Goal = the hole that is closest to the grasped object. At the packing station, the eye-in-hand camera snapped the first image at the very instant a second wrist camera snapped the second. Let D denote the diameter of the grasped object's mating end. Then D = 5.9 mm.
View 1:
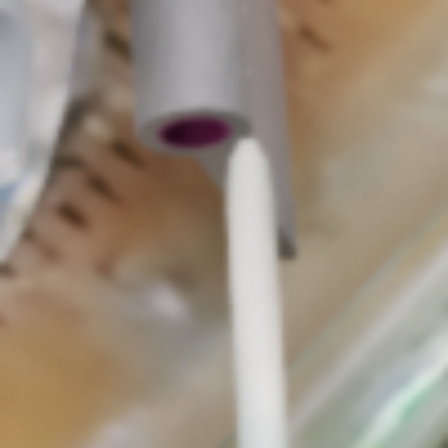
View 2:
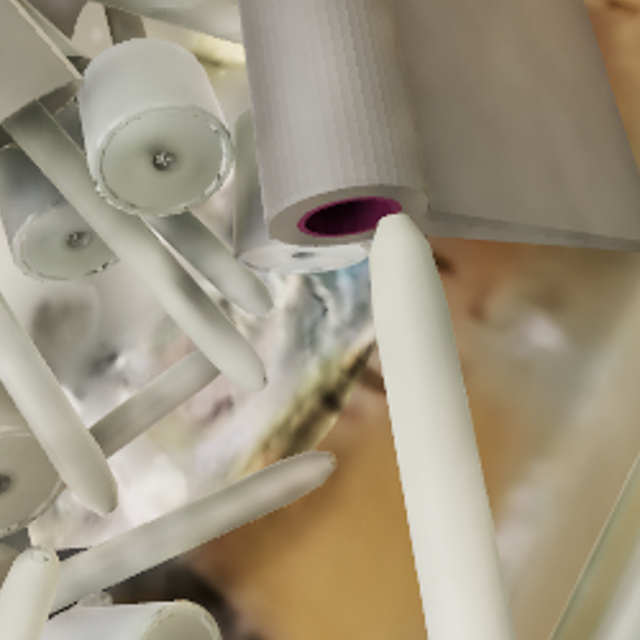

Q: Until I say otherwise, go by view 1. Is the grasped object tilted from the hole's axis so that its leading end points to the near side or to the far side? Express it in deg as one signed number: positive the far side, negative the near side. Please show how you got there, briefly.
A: Leading end at (247, 139)
30 mm back along its center line: (259, 375)
If it were straight, that would be at (264, 373)
The difference has a component of 1.9 px to the far side
At about 2.44 px/mm, that's 1.9 / 2.44 = 0.8 mm
Its back end leans asin(0.8 / 30) = 2° that way, so its leading end points to the near side
Final answer: -2

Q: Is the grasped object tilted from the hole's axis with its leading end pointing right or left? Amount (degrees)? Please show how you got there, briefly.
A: Leading end at (247, 139)
30 mm back along its center line: (259, 375)
If it were straight, that would be at (264, 373)
The difference has a component of 4.4 px left
At about 8.43 px/mm, that's 4.4 / 8.43 = 0.5 mm
Its back end leans asin(0.5 / 30) = 1° that way, so its leading end points right
Final answer: 1° right

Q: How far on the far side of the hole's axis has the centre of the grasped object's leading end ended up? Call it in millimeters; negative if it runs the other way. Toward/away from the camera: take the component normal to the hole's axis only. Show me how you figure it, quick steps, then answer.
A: View 1: leading end at (247, 139), hole at (194, 133)
View 2: leading end at (392, 214), hole at (350, 217)
Let g be the gap along the axis, d the offset away from view 1's camera, and s the offset to the right in view 1
s ≈ 6.4 mm
In view 1 it looks 1.2 mm out along the axis: 0.92 g + 0.4 d - 0.01 s = 1.2
In view 2 it looks 3.4 mm across the axis (right is positive): 0.57 d + 0.82 s = 3.4
Solving: g = 2.8 mm, d = -3.2 mm
Final answer: -3.2
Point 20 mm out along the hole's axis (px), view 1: (204, 284)
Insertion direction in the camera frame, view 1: [-0.06, -0.96, 0.26]
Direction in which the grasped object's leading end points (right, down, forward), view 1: [-0.05, -0.97, 0.24]
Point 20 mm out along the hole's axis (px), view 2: (389, 449)
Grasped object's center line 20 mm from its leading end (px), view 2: (440, 467)
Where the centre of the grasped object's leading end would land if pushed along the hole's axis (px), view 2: (387, 184)
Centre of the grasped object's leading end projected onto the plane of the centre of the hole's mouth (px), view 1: (245, 119)
